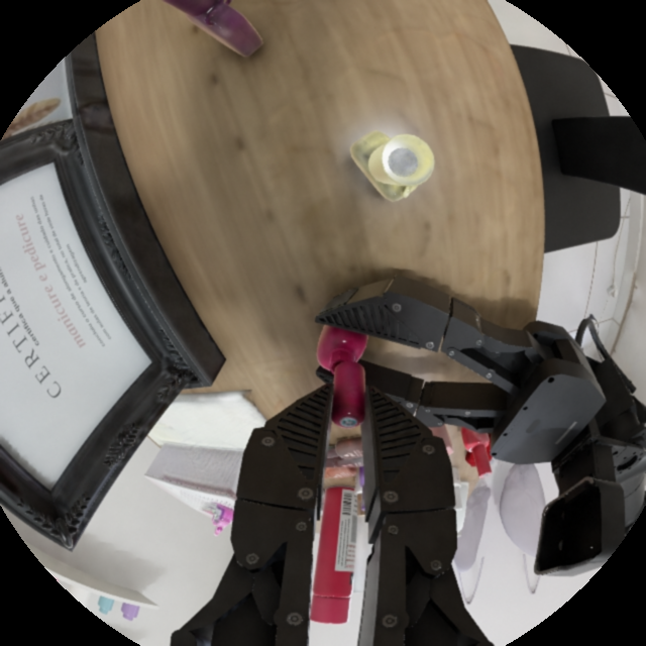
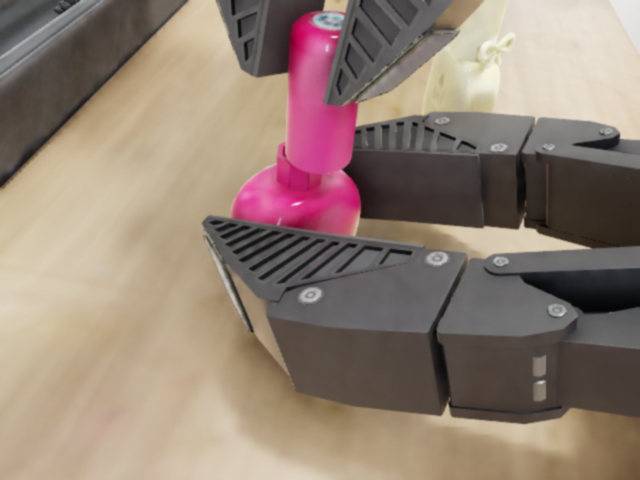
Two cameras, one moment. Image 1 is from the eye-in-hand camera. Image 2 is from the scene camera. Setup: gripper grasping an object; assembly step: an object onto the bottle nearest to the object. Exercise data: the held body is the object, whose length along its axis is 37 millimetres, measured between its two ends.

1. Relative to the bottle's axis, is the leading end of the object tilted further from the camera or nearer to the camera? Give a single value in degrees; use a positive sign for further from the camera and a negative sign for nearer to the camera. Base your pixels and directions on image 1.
-1
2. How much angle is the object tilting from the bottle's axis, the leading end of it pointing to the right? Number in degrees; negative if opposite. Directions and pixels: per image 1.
-1
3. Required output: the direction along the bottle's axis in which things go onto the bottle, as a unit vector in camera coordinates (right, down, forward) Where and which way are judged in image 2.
[-0.07, 0.72, 0.69]
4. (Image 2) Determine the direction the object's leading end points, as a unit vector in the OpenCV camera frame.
[-0.07, 0.70, 0.71]
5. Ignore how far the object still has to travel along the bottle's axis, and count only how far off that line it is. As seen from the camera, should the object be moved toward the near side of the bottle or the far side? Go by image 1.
near
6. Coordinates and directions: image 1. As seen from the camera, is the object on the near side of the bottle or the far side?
far
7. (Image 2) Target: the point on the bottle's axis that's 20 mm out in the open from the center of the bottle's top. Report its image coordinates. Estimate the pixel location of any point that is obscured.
(304, 85)
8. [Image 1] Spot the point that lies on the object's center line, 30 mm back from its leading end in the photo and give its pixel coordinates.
(348, 412)
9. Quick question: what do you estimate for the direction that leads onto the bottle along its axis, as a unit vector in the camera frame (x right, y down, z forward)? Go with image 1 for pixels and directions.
[0.11, -0.55, 0.83]
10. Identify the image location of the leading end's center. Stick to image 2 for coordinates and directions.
(318, 154)
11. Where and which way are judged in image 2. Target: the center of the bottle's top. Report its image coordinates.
(300, 151)
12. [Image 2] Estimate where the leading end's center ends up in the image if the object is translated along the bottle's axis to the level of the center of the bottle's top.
(317, 159)
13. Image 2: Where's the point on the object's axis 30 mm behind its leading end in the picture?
(327, 48)
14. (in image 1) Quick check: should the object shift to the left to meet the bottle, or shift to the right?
It should shift to the left.
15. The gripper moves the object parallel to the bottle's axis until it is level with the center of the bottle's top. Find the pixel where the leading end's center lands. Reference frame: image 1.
(349, 369)
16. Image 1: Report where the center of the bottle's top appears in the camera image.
(340, 368)
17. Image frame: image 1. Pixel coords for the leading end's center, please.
(349, 371)
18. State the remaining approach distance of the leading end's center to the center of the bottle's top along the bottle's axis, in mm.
2 mm
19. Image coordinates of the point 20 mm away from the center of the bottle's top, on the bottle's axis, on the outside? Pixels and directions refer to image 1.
(337, 393)
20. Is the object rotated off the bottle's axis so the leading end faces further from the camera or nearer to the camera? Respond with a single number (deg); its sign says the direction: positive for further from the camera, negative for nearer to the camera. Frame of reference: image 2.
1
